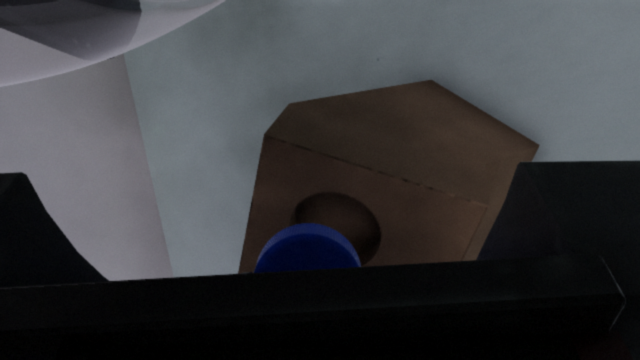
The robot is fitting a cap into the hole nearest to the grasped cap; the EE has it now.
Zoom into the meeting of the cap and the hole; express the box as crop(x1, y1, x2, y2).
crop(190, 60, 490, 360)
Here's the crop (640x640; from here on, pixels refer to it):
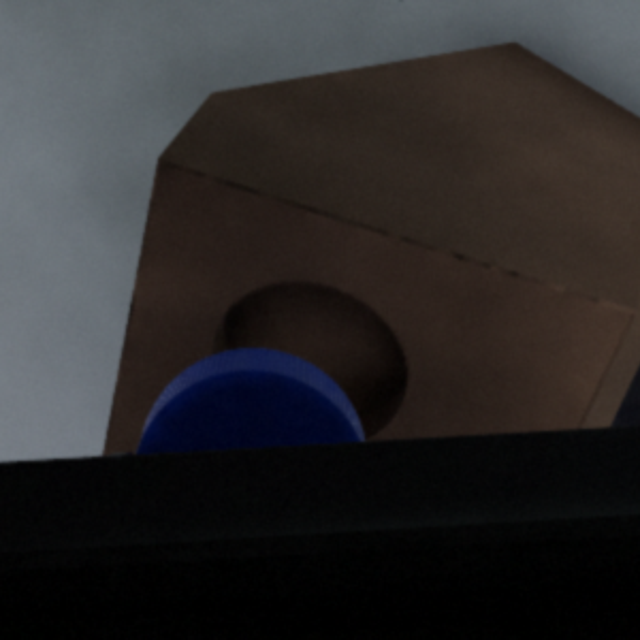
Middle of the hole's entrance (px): [307, 368]
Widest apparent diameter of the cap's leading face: 226 px
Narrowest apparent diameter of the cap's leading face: 217 px
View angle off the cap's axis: 18 degrees
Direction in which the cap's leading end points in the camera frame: [0.01, -0.13, 0.99]

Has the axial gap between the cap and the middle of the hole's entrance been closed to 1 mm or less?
No
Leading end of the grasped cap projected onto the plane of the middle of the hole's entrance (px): [306, 324]

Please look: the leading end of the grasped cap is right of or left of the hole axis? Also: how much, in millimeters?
3 mm left

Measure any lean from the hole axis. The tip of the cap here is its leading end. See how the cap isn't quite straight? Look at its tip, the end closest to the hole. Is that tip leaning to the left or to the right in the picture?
Left

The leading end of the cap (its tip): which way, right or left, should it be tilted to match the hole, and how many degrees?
Right, 5°

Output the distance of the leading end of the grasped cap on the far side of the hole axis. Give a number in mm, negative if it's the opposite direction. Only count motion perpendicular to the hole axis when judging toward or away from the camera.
-8

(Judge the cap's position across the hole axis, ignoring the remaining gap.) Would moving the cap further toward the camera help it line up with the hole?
No

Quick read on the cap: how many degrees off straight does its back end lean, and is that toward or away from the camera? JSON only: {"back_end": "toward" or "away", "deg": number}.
{"back_end": "toward", "deg": 24}

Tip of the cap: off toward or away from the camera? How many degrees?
Away, 24°
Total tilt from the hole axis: 25 degrees
